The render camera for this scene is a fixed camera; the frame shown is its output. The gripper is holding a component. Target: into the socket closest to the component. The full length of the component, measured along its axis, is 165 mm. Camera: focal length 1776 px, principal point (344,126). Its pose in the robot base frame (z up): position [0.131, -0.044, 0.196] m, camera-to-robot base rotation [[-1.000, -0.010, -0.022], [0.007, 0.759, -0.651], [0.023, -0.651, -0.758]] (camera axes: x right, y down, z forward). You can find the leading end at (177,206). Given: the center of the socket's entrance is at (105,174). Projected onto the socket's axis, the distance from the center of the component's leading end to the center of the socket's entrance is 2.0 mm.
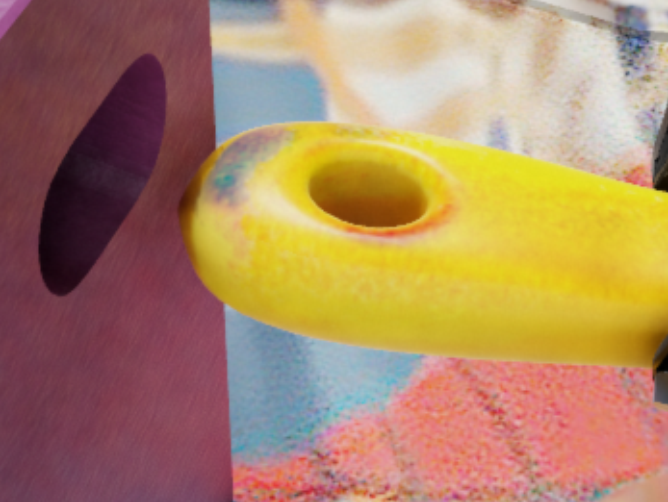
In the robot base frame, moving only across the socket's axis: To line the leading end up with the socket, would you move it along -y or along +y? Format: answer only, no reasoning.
+y

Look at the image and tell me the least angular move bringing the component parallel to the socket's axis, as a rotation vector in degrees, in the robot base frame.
[2, 5, -18]

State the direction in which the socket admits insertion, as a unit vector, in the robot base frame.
[0.91, -0.41, 0.00]

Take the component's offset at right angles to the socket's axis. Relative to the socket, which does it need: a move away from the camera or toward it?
toward

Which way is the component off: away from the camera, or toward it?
away

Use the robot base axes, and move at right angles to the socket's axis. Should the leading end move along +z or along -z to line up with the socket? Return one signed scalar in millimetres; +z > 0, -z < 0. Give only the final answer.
12

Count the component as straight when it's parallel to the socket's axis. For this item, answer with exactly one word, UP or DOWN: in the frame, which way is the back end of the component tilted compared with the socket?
UP

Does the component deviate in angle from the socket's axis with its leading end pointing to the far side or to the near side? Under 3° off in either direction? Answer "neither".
near side

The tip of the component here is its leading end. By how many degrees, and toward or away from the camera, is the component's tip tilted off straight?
14.5 degrees, toward the camera.
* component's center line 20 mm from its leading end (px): (404,241)
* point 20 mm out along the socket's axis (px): (333,260)
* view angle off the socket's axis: 68.8°
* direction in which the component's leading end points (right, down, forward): [-0.99, -0.15, -0.01]
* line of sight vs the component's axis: 85.9°
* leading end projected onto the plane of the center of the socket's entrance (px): (157,199)
